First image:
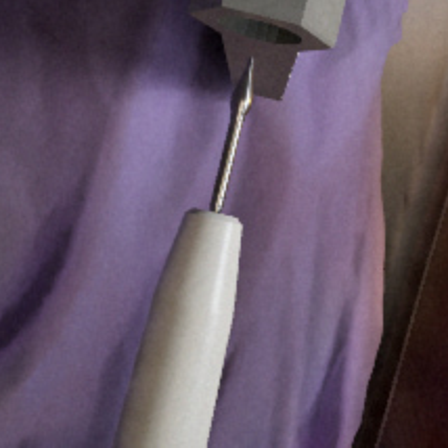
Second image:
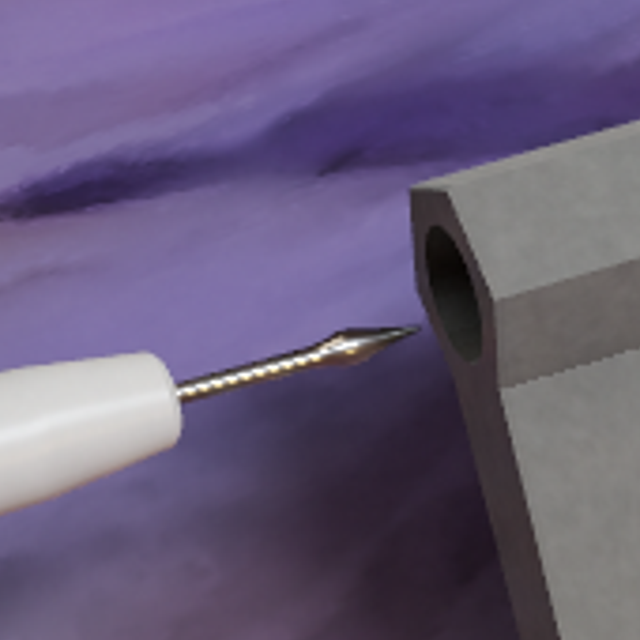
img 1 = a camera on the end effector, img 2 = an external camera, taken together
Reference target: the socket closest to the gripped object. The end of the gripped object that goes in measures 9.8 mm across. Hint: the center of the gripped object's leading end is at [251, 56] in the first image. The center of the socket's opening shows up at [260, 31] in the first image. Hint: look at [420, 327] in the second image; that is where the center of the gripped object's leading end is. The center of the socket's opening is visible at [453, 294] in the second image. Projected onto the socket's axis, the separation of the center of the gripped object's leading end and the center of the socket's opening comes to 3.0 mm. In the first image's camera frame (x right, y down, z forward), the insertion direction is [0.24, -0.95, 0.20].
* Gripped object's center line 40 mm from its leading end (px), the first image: [172, 395]
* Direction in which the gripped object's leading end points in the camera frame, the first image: [0.22, -0.95, 0.22]
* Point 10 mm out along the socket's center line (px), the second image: [326, 331]
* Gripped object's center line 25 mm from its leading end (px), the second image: [94, 417]
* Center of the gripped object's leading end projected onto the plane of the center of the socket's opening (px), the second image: [457, 316]
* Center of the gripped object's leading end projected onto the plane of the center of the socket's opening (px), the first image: [257, 33]

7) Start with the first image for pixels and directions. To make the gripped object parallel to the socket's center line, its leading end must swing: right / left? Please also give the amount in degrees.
Right, 1.1°

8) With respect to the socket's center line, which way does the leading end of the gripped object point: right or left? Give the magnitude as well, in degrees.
Left, 1.1°

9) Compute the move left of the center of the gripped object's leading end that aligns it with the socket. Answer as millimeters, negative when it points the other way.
-0.2

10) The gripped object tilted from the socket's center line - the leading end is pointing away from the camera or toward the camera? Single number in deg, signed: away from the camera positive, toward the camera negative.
1.3

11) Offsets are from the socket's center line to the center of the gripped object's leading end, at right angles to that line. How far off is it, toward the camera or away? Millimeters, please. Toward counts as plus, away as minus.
-1.7 mm

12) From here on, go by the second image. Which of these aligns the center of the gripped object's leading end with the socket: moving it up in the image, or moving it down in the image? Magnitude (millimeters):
Up, 1.6 mm

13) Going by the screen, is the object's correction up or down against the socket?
The correction is up on the screen.

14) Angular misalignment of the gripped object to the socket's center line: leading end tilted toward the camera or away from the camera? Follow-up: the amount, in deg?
Away, 1.3°
